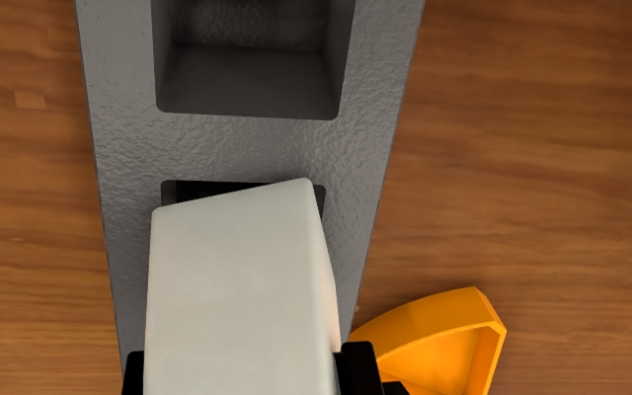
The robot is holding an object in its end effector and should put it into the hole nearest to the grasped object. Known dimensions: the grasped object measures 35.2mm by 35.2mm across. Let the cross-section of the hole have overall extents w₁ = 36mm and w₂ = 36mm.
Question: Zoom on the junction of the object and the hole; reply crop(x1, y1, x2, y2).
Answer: crop(100, 75, 420, 395)
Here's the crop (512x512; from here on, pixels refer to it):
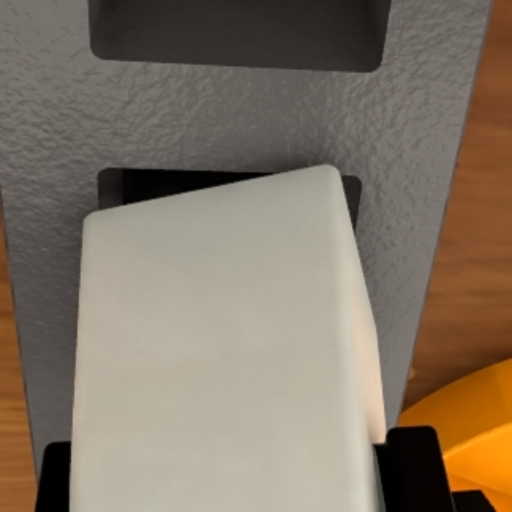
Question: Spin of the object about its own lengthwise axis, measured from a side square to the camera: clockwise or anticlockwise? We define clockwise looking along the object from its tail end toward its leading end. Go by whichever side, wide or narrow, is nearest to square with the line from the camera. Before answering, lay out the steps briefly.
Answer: Across its leading end, its midline runs from (122, 300) to (358, 252)
Square to the camera, that would run from (116, 280) to (359, 271)
So it's rolled about 13° anticlockwise
Answer: anticlockwise
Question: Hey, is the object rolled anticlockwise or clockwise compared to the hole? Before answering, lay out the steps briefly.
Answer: Across its leading end, its midline runs from (122, 300) to (358, 252)
Matched to the hole, that would run from (116, 274) to (359, 277)
So it's rolled about 17° anticlockwise
Answer: anticlockwise
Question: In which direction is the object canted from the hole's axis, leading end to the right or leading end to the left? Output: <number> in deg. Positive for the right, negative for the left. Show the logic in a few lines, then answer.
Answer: Leading end at (239, 276)
30 mm back along its center line: (244, 446)
If it were straight, that would be at (242, 444)
The difference has a component of 2.0 px to the right
At about 8.27 px/mm, that's 2.0 / 8.27 = 0.2 mm
Its tail end leans asin(0.2 / 30) = 0° that way
Answer: 0
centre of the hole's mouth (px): (227, 269)
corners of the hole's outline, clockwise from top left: (96, 167), (364, 175), (336, 354), (106, 353)
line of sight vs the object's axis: 44°
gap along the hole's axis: 1.4 mm
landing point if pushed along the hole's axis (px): (239, 269)
